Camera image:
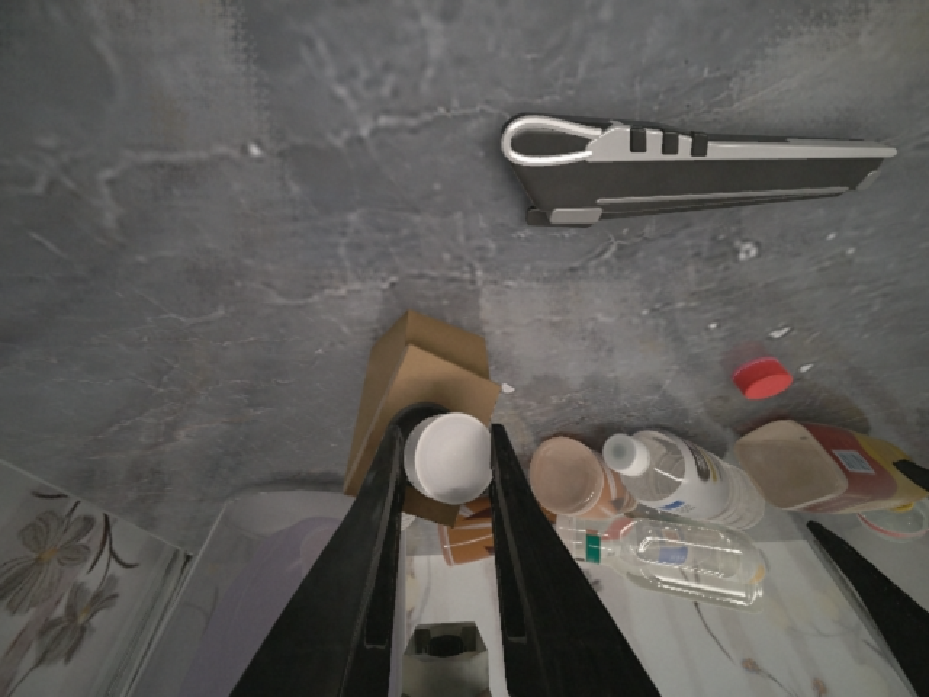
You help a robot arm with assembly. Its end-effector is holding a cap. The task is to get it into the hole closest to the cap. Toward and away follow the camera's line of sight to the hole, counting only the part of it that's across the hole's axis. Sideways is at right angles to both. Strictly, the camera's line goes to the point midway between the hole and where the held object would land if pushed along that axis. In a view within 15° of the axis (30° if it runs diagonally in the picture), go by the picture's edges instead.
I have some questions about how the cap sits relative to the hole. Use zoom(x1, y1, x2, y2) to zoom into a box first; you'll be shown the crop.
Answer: zoom(350, 380, 500, 530)
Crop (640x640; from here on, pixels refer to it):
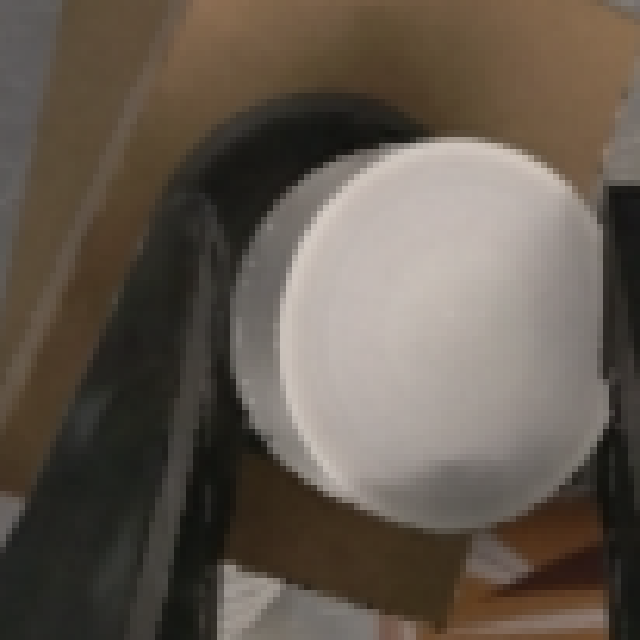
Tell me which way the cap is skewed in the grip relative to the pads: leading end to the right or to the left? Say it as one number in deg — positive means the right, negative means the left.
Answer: -19
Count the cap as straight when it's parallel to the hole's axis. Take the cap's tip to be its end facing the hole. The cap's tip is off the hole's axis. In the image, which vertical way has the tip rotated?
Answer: Down
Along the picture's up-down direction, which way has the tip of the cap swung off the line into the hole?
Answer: Downward
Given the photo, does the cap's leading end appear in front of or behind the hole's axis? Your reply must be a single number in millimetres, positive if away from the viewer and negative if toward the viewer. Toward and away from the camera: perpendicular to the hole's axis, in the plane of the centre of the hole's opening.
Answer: 2.1
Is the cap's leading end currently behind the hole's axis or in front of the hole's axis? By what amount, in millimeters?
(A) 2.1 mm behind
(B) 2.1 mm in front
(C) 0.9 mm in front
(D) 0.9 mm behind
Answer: A
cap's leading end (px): [397, 319]
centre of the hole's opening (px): [319, 272]
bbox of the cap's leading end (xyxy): [229, 147, 551, 502]
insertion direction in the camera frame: [-0.36, 0.14, 0.92]
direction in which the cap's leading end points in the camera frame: [-0.37, 0.25, 0.90]
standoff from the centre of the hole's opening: 23.1 mm
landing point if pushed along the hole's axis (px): [332, 287]
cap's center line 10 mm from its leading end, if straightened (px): [432, 337]
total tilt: 6 degrees
